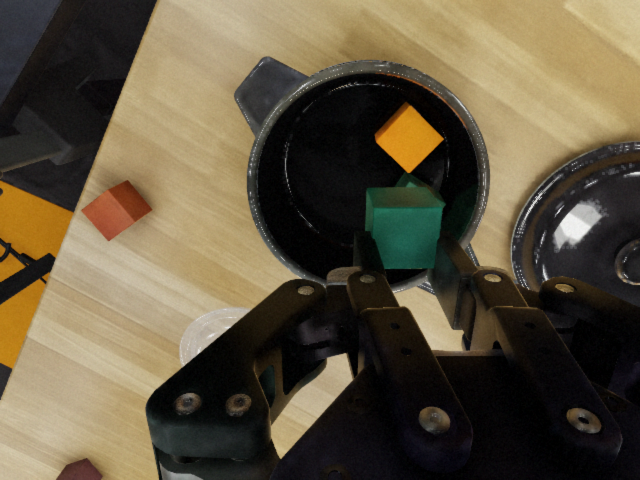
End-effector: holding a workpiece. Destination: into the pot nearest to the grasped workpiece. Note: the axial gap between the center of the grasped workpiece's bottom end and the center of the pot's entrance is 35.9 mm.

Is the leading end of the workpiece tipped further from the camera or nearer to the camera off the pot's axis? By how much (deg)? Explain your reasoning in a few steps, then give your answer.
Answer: If it were straight, the workpiece would be seen about 19° from end-on
It's seen about 23° from end-on
Its rear end leans 23 - 19 = 4° further from the camera, so its leading end points nearer to the camera
So: 4° nearer
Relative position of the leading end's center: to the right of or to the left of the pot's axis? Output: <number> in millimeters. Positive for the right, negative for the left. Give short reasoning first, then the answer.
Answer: Leading end at [394, 215], pot at [365, 192]
Gap along the axis ≈ 35.9 mm
Pushed straight in, it lands at [389, 192]
Its miss has a component of 24.3 px to the right
Scale that way ≈ 1.98 px/mm
Offset = 24.3 / 1.98 = 12.3 mm
So: 12.3
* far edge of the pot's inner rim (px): [378, 291]
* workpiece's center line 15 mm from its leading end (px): [401, 228]
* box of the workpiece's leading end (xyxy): [364, 186, 427, 242]
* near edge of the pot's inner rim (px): [349, 73]
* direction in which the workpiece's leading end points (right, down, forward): [0.00, -0.41, 0.91]
